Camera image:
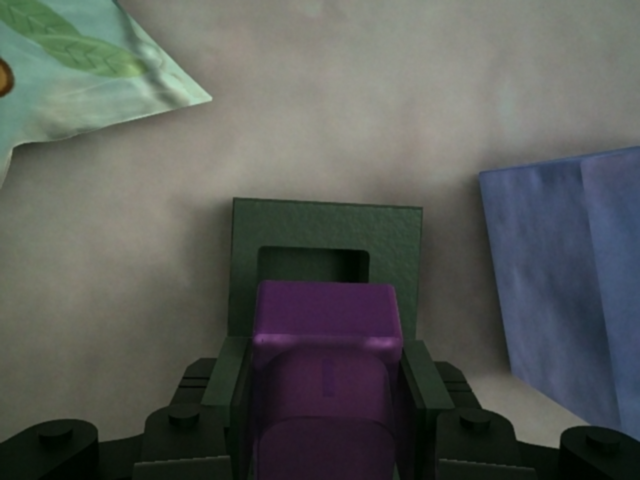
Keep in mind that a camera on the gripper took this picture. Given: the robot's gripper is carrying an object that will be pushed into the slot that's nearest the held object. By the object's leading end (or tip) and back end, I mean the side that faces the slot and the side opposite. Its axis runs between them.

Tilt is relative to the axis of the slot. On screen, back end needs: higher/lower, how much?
Higher, 29°
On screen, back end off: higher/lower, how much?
Lower, 29°
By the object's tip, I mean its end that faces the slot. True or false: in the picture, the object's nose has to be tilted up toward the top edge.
False
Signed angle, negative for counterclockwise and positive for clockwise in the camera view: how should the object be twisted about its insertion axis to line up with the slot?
2°
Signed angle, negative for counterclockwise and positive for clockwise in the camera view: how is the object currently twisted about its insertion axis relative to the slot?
-2°
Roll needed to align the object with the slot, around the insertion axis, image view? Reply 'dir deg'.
cw 2
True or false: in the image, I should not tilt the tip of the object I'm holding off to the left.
False
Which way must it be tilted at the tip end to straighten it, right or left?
left
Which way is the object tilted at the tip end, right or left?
Right
